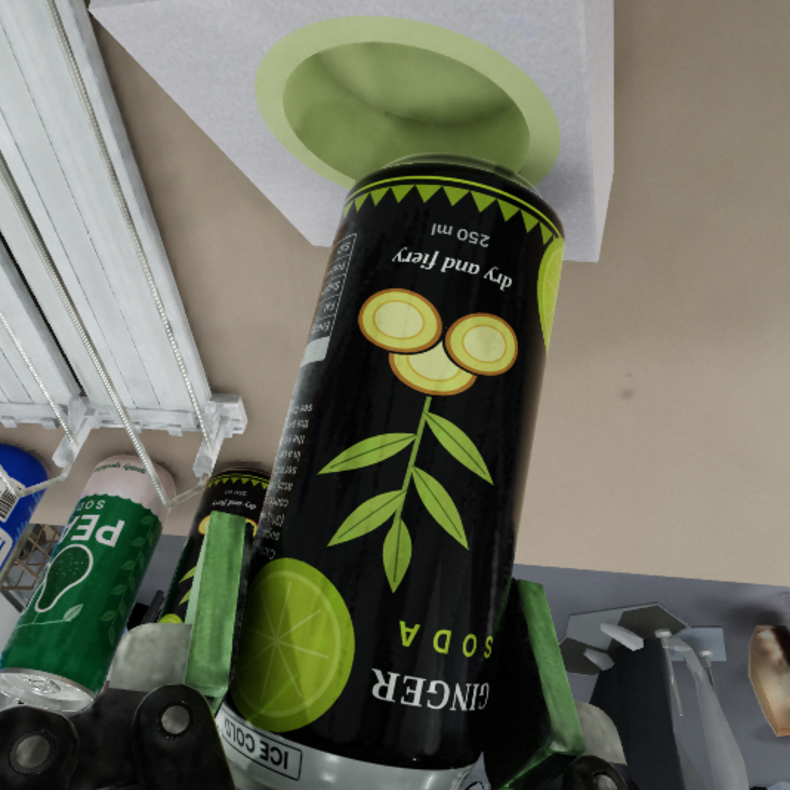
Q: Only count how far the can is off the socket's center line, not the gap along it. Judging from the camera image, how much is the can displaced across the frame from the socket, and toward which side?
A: 16.7 mm toward the right
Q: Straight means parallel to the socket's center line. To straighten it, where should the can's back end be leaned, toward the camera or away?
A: It should be leaned away from the camera.
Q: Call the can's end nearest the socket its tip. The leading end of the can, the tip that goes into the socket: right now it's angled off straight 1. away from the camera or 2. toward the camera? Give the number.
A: 1
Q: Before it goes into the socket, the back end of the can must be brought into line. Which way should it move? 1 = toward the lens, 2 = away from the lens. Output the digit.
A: 2
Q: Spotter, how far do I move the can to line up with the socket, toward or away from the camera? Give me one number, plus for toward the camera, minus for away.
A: +16.7 mm
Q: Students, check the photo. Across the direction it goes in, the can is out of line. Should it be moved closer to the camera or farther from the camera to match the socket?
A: Closer
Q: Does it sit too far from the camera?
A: Yes.
